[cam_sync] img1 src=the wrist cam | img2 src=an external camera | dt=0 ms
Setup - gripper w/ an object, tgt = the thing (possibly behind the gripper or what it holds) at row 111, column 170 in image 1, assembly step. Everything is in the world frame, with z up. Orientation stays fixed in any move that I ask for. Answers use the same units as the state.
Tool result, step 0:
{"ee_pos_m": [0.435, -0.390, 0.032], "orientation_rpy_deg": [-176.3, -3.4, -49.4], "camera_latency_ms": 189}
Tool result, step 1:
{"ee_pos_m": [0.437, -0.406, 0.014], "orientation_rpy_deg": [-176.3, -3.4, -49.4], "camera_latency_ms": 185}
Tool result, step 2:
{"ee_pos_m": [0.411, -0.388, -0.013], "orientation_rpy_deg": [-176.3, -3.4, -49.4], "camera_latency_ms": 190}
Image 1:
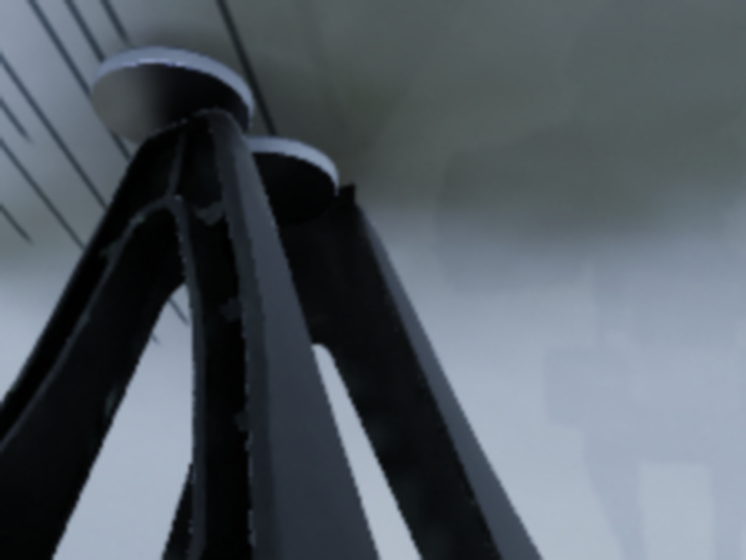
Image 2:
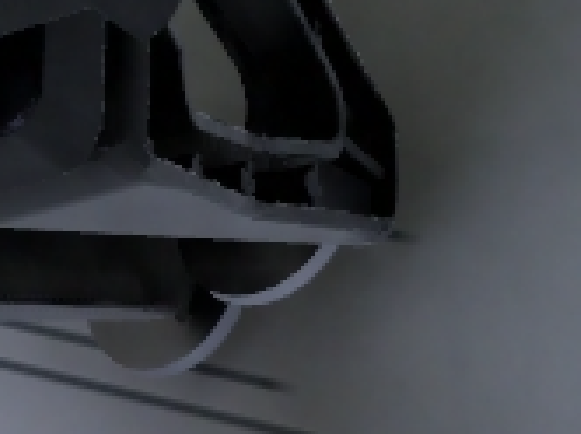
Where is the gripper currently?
[0.411, -0.388, -0.013]
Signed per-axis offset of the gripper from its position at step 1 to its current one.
[-0.026, 0.018, -0.027]
